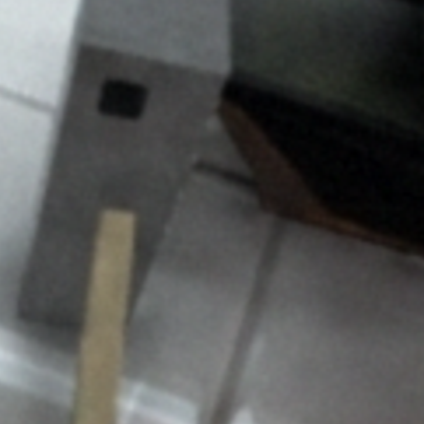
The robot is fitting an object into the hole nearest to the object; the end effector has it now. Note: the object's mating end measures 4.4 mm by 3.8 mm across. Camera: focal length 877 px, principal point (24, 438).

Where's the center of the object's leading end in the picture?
(116, 223)

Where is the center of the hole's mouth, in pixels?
(122, 100)

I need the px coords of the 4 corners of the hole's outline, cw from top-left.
(105, 77), (151, 87), (139, 121), (95, 112)

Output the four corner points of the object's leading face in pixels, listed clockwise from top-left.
(100, 209), (136, 213), (131, 237), (96, 233)

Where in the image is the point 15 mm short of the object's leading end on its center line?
(105, 312)

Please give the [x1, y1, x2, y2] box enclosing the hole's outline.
[95, 77, 151, 121]

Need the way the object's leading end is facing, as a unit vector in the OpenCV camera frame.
[0.14, -0.81, 0.57]

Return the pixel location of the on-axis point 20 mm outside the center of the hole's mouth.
(112, 205)

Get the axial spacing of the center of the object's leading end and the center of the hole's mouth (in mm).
17.9

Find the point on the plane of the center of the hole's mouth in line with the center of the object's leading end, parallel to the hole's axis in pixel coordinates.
(124, 130)

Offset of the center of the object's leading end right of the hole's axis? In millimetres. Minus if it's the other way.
0.6

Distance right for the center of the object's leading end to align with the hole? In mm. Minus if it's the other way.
-0.6

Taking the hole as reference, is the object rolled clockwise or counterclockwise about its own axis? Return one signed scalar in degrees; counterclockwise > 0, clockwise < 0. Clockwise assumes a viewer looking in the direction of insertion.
6.9

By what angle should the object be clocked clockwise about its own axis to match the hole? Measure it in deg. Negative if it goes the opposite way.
6.9

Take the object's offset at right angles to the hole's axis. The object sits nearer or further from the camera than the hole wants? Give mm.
Further, 4.6 mm.

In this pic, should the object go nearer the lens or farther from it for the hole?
Nearer

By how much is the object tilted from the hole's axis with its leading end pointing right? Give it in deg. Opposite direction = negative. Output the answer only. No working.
1.1
